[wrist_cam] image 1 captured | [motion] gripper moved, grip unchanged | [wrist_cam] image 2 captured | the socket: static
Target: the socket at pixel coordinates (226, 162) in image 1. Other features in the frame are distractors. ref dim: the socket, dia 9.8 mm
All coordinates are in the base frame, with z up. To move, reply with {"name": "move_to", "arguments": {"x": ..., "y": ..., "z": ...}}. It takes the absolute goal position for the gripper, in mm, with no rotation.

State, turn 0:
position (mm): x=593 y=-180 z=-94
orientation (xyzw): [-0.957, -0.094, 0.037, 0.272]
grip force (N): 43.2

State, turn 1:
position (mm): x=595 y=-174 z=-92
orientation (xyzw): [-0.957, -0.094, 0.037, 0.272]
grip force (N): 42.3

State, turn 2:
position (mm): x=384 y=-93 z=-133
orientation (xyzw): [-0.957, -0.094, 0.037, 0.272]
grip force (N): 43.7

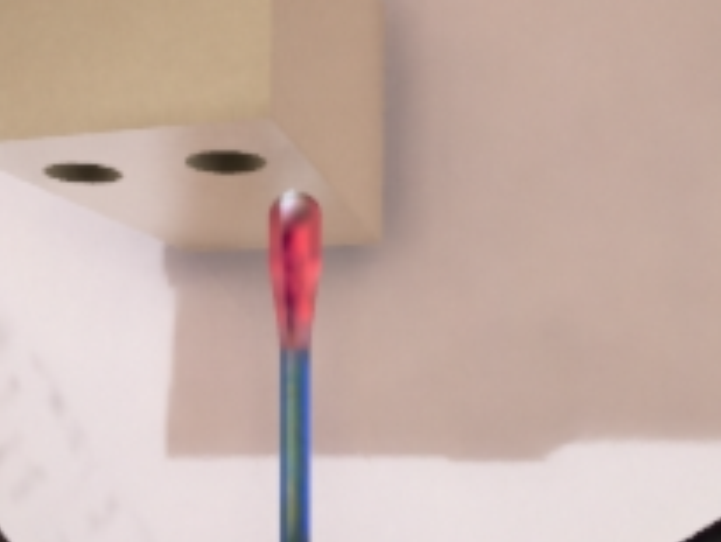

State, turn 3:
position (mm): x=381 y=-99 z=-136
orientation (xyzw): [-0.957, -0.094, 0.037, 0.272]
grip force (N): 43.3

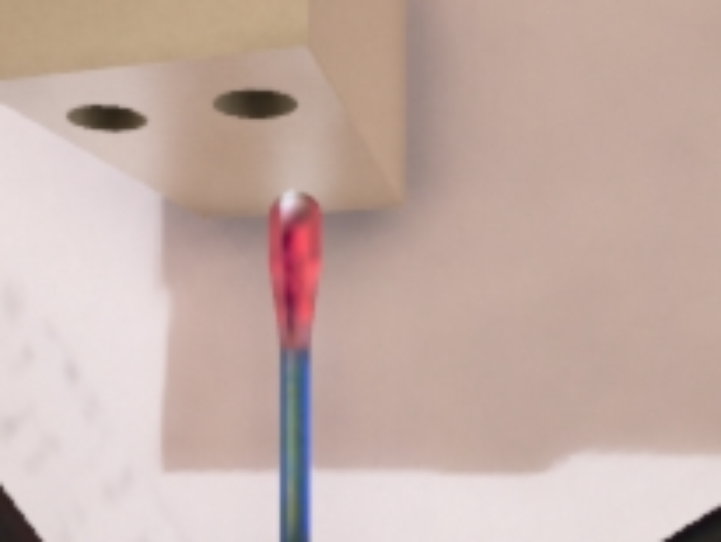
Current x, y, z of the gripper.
x=381 y=-99 z=-136
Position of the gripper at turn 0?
x=593 y=-180 z=-94
